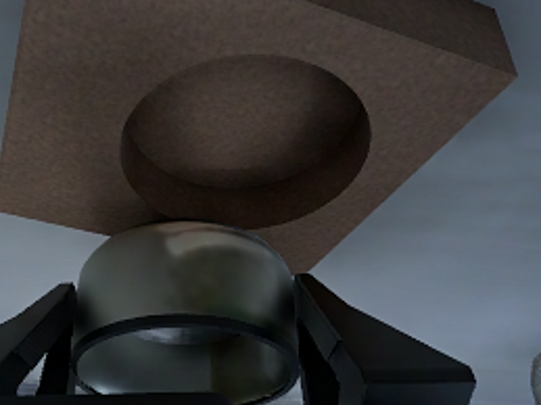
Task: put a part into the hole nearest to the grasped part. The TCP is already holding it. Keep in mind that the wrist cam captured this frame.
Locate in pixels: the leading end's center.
(184, 273)
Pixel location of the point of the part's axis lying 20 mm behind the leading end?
(184, 325)
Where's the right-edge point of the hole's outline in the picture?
(368, 153)
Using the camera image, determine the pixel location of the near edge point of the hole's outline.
(247, 54)
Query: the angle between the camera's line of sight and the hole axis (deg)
48
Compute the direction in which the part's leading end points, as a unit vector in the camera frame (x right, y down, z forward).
[0.04, -0.88, 0.48]
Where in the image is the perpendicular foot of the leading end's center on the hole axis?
(243, 199)
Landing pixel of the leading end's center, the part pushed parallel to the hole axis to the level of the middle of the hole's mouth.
(185, 236)
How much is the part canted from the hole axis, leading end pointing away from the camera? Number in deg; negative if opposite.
1
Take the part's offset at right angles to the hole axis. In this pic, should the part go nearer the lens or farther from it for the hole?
Nearer
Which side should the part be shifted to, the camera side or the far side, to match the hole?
The camera side, 38.8 mm.
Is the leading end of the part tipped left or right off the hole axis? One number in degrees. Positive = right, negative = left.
0
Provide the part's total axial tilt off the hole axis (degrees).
1
